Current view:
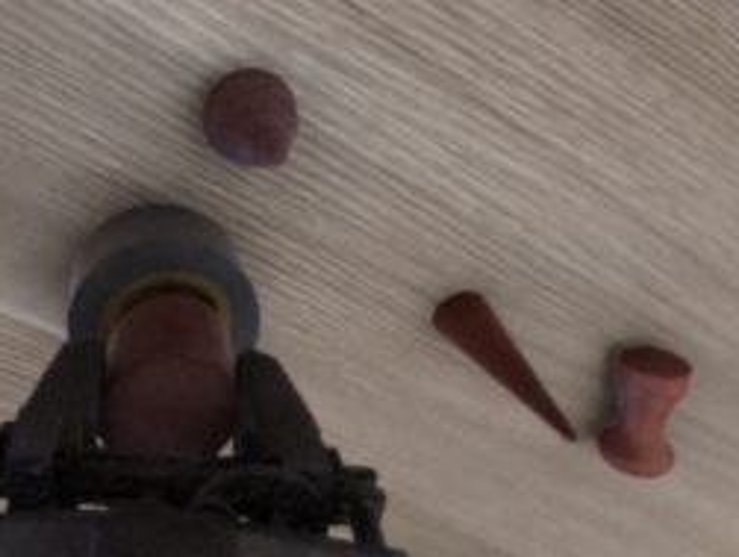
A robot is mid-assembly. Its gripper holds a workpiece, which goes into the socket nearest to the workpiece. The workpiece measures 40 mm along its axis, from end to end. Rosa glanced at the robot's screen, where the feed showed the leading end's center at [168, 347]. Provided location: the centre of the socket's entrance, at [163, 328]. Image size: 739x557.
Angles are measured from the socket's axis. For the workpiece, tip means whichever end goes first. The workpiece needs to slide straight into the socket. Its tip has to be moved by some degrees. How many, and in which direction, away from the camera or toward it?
7.6 degrees, toward the camera.

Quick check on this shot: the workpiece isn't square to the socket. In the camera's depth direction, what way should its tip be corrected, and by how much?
Toward the camera, 7.6°

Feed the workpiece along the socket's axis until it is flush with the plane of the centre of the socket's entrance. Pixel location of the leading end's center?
[164, 317]

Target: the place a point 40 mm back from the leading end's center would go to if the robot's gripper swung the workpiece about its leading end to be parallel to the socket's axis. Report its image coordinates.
[179, 431]

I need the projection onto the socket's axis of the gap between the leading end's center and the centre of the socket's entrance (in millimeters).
18.2 mm

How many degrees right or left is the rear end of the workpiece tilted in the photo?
3.7° left.

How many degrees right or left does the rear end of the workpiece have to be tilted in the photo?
3.7° right.

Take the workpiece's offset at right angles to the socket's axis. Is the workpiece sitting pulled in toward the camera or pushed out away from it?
Pulled in toward the camera, 4.5 mm.

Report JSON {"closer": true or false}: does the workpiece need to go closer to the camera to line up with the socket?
{"closer": false}
